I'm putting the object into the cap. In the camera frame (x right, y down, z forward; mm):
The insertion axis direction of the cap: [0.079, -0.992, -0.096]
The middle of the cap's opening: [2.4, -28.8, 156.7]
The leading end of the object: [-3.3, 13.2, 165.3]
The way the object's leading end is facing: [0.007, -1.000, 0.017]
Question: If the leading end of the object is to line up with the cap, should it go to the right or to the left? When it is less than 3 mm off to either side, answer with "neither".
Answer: neither

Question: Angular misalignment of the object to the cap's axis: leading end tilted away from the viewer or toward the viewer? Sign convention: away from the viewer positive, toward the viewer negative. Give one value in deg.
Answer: 6.6

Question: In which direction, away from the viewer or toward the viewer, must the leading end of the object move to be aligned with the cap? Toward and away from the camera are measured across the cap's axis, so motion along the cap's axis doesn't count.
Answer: toward

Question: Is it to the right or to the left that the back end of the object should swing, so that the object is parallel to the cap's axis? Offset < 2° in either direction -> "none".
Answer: left
